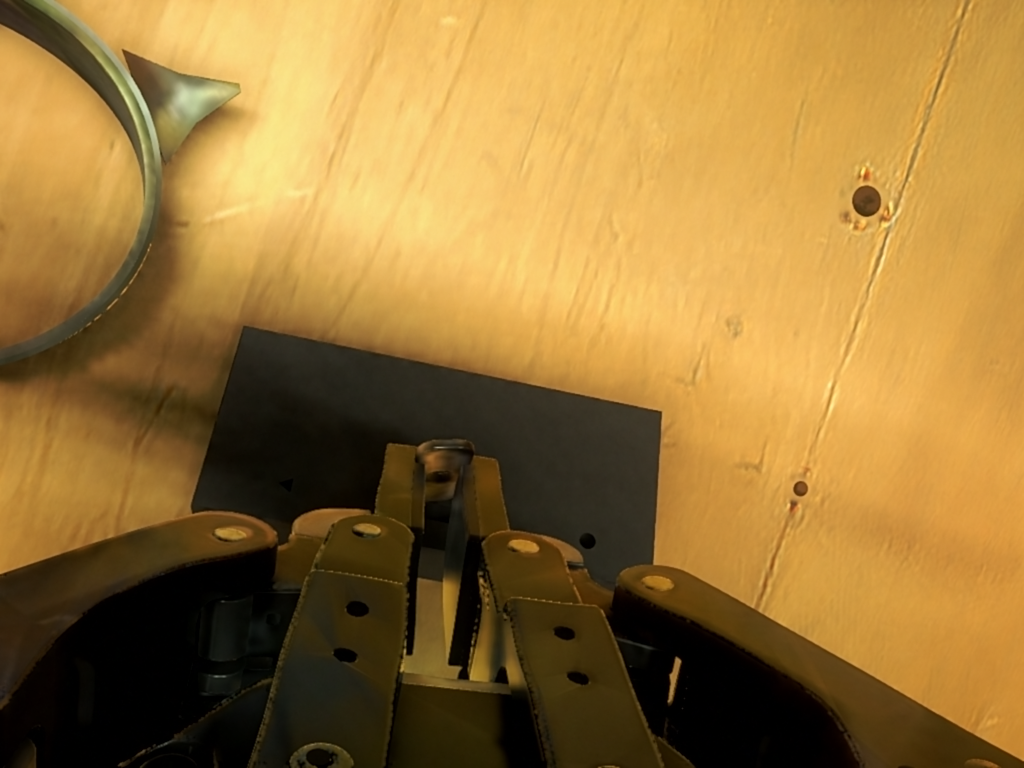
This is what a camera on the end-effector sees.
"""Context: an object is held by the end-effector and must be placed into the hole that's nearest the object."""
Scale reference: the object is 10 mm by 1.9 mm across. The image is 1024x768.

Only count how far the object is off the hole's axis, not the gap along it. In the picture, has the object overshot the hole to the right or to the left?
It has overshot to the left.

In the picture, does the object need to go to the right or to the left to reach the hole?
It needs to go to the right.

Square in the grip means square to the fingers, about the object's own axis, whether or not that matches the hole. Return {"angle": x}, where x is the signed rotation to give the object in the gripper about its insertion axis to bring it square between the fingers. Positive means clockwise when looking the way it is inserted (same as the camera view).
{"angle": 10.3}

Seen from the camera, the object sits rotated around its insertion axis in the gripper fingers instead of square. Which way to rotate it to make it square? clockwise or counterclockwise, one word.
clockwise

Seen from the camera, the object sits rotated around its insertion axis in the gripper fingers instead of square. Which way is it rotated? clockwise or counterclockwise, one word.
counterclockwise

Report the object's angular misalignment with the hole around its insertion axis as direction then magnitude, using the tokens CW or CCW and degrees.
CCW 13.5
